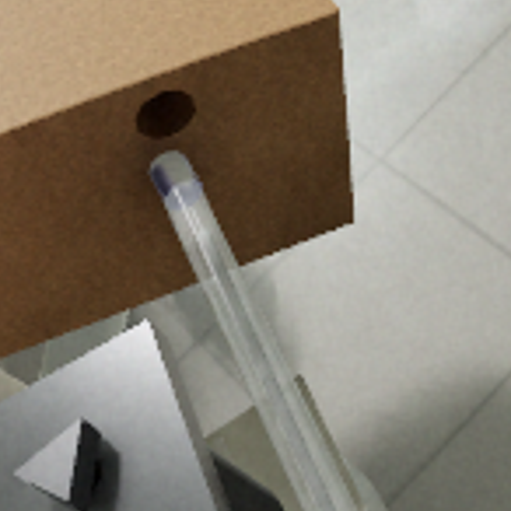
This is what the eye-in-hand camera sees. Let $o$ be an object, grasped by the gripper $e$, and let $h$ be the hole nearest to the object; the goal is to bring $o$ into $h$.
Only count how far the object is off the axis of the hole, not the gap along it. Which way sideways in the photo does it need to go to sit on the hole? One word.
right
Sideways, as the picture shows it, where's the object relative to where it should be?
Too far left
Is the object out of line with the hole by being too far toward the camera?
No
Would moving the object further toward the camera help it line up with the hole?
Yes
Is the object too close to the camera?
No.
